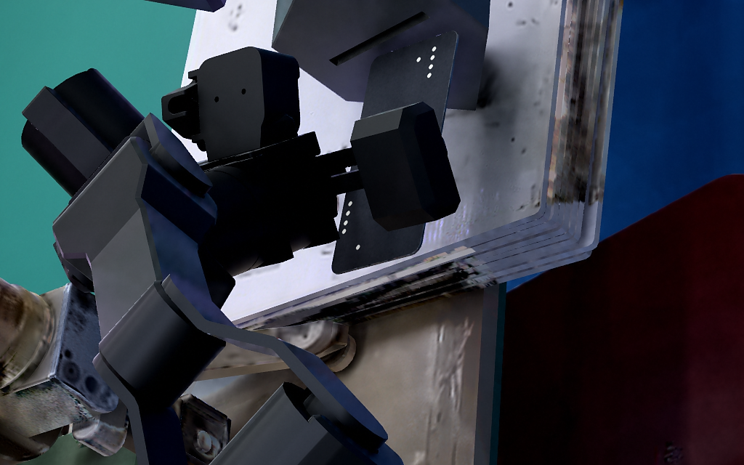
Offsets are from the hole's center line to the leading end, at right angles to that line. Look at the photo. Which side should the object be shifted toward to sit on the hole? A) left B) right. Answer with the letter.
A
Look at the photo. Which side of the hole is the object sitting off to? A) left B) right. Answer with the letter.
B
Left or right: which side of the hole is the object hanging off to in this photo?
right
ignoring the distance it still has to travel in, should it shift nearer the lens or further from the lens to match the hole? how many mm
further from the lens, 7.3 mm
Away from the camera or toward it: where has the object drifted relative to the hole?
Toward it
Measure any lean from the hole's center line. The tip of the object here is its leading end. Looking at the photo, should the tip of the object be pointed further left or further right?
It should be pointed further left.
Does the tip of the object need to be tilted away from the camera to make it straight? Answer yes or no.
yes
